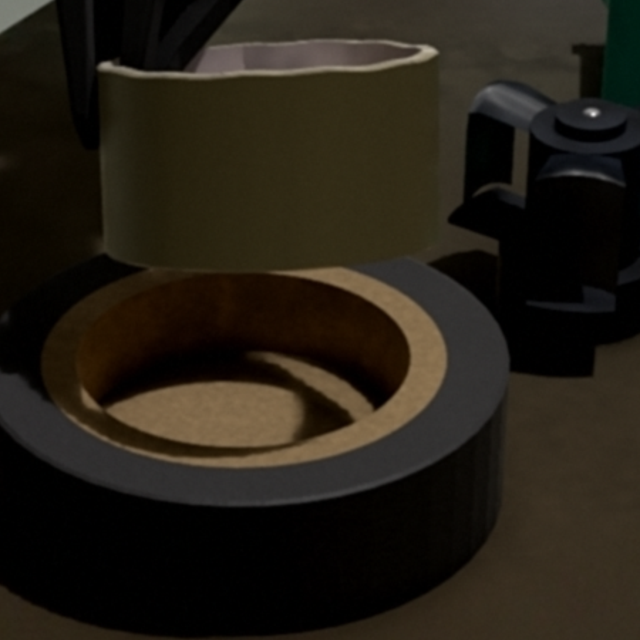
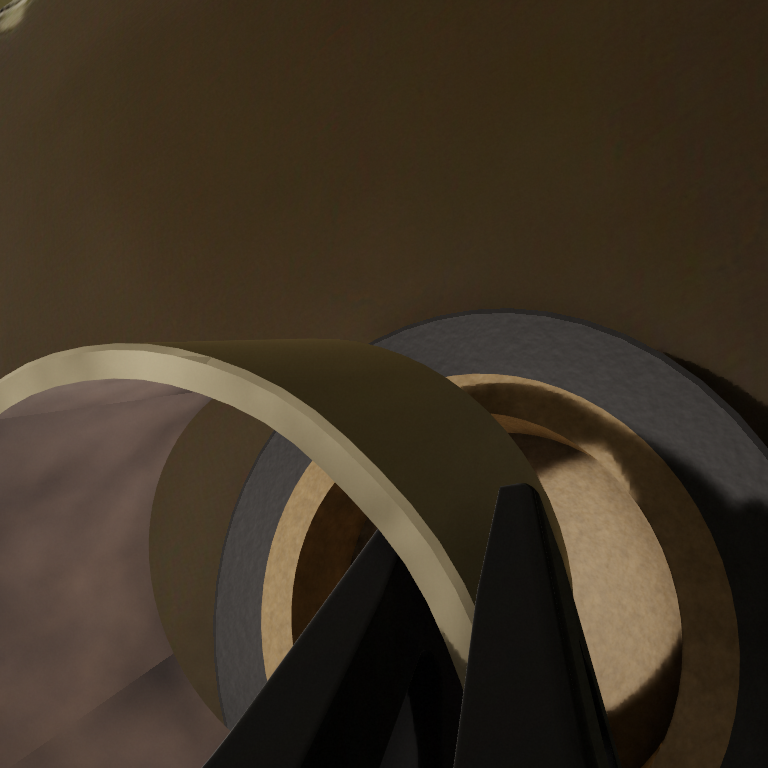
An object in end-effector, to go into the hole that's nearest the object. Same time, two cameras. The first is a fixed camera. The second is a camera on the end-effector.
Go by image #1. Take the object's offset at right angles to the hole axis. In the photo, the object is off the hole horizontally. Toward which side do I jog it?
The left side
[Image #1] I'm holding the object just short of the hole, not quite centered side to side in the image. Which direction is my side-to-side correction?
Leftward.
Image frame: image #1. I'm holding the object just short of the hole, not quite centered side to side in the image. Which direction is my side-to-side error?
Rightward.
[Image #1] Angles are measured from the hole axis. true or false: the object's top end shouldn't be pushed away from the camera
true
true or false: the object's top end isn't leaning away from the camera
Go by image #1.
false
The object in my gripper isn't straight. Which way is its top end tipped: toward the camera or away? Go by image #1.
Away from the camera.
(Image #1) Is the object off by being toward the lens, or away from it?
Toward the lens, 9.1 mm.
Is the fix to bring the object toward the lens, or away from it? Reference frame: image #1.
Away from the lens, 9.1 mm.
